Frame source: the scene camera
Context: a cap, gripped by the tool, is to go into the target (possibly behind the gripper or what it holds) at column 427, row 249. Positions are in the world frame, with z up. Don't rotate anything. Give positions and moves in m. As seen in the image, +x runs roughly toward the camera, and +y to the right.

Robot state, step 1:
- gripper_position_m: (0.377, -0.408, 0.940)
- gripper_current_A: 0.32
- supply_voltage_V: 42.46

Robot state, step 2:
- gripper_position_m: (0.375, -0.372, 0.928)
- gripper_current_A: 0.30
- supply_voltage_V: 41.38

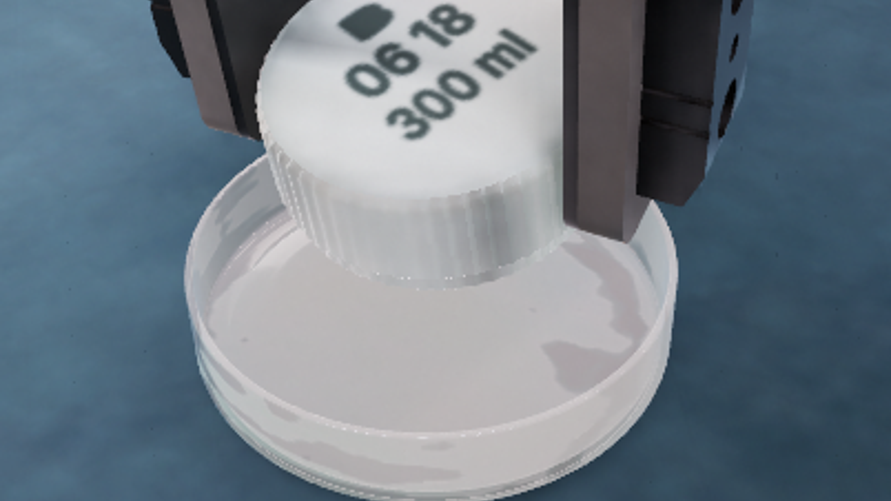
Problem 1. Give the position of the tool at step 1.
(0.377, -0.408, 0.940)
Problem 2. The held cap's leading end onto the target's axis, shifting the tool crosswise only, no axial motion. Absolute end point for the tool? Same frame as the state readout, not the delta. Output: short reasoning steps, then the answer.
Now at (0.375, -0.372, 0.928)
Move by (0.006, -0.002, 0.000)
x: 0.375 + 0.006 = 0.381
y: -0.372 - 0.002 = -0.374
z: 0.928 + 0.000 = 0.928
Final answer: (0.381, -0.374, 0.928)
